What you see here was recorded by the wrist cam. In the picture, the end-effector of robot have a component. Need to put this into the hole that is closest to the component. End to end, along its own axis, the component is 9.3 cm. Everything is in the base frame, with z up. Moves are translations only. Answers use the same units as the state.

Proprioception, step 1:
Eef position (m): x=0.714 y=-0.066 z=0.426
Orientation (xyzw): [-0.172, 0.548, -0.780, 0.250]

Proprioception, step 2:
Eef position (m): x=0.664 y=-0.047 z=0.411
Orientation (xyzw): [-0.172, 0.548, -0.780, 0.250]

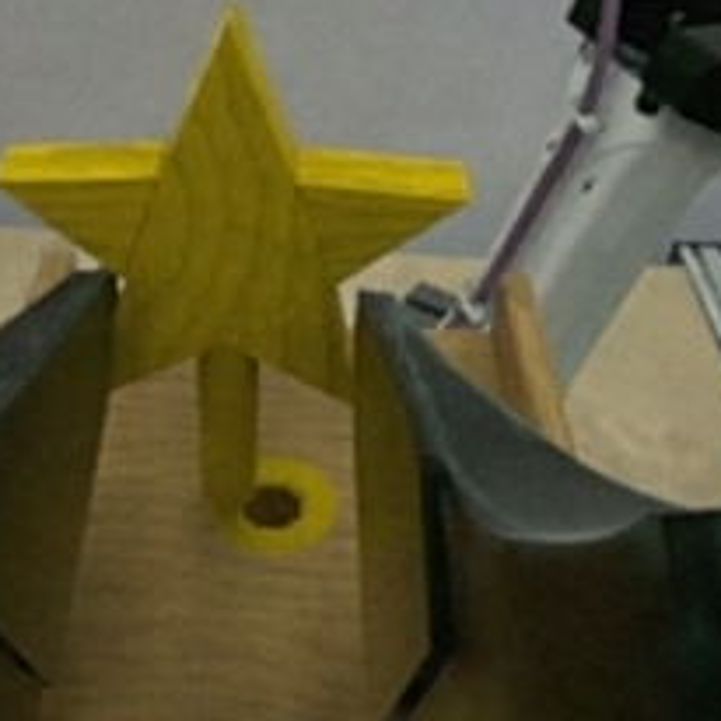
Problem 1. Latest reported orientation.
[-0.172, 0.548, -0.780, 0.250]
